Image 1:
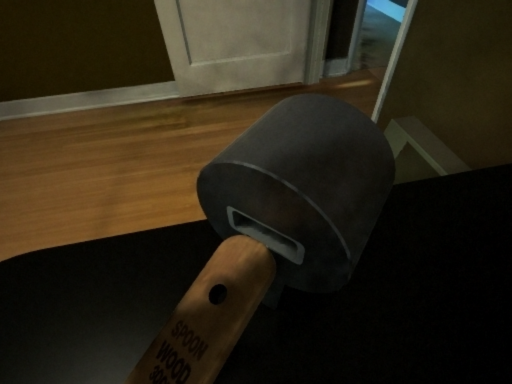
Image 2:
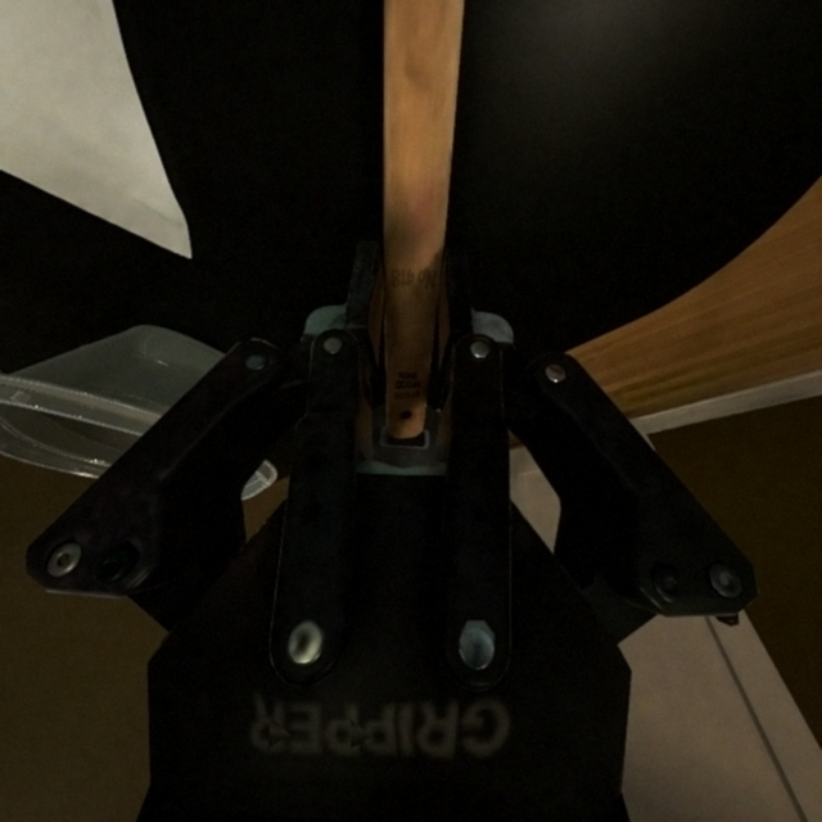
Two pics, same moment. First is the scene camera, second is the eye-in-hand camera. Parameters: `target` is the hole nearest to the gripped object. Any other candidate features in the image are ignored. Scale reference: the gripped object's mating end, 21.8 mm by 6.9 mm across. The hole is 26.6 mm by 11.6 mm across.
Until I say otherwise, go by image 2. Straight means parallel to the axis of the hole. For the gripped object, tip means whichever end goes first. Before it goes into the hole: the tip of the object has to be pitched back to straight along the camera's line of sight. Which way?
Away from the lens
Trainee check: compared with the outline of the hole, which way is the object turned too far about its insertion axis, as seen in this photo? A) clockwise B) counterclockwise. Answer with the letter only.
B
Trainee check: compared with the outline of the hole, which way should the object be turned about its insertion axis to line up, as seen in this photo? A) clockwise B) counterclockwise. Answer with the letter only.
A
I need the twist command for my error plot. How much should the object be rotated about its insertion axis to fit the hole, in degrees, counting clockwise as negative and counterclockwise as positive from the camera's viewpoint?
-11.8°
